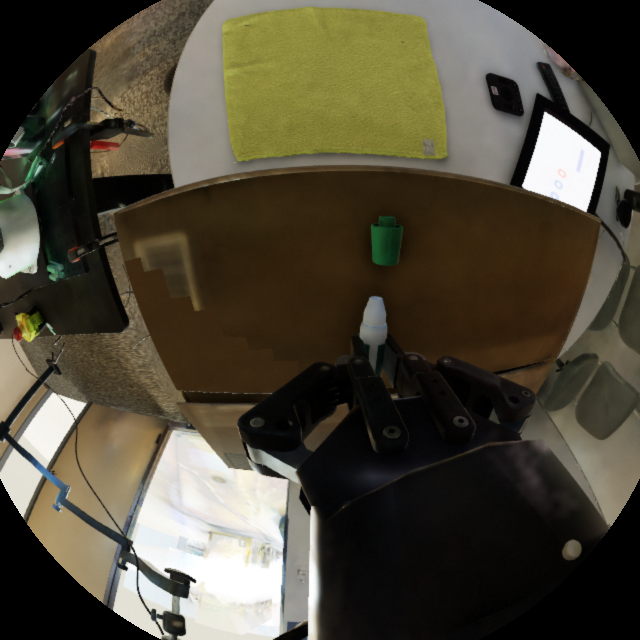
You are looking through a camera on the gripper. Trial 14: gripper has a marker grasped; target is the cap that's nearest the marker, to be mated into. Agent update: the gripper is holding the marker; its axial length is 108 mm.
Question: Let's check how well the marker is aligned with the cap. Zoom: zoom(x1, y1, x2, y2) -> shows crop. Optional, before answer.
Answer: zoom(310, 250, 440, 380)
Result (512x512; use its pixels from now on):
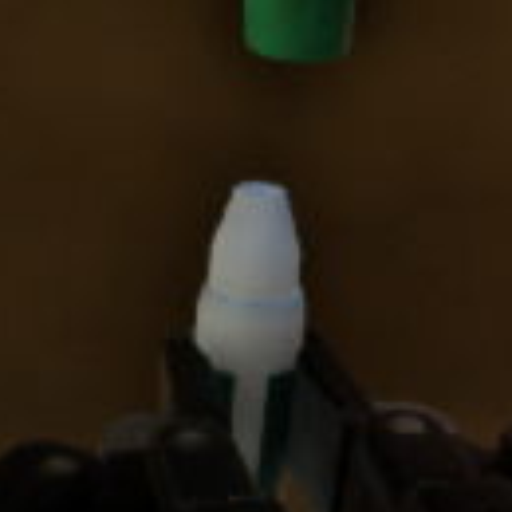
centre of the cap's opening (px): [296, 46]
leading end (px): [260, 189]
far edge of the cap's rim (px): [296, 33]
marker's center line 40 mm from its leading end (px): [241, 413]
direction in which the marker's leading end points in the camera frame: [0.00, -0.93, -0.36]
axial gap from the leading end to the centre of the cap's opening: 21.1 mm
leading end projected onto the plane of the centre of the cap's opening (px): [268, 61]
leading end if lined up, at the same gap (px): [288, 167]
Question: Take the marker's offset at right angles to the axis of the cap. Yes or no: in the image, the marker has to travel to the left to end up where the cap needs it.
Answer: No
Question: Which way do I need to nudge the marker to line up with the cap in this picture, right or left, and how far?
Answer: Right, 4.3 mm
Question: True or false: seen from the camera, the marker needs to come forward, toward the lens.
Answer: False
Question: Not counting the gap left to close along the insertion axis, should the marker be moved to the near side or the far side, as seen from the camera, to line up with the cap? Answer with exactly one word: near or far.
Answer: far
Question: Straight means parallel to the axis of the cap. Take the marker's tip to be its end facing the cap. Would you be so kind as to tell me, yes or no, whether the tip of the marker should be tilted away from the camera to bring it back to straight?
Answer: No
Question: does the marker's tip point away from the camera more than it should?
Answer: yes
